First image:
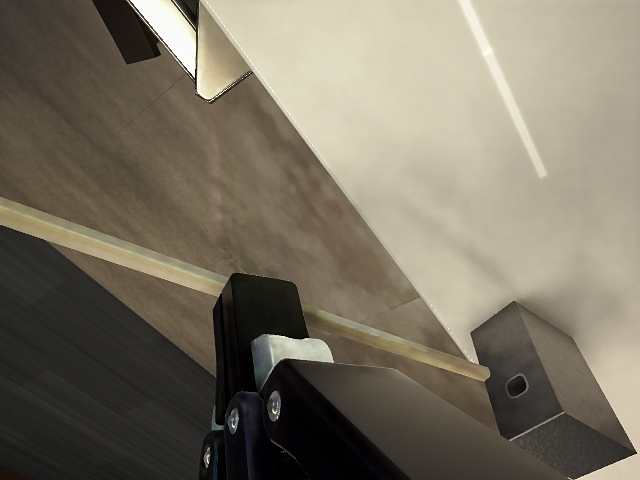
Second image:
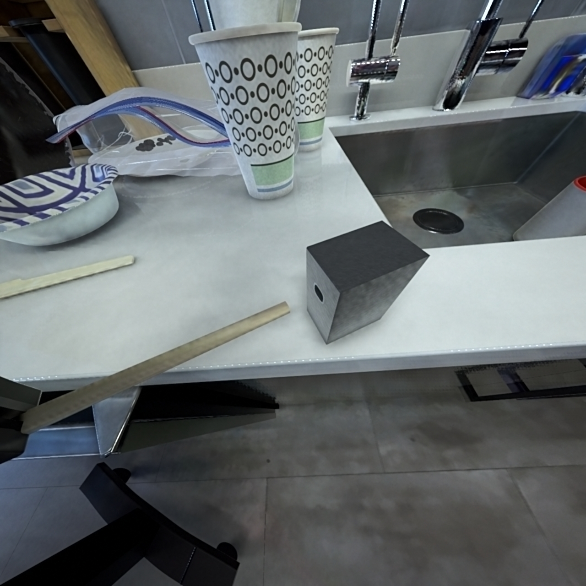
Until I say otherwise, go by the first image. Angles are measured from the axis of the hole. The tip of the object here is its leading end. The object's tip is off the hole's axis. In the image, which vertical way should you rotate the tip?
Down
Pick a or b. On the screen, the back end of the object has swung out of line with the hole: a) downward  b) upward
a
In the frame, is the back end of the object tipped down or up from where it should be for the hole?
down
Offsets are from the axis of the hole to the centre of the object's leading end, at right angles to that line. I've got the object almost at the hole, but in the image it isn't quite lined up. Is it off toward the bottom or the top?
bottom
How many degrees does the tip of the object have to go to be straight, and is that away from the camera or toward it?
2°, toward the camera
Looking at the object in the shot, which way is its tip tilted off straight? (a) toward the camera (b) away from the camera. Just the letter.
b
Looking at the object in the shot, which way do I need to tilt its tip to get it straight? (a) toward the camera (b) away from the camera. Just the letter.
a
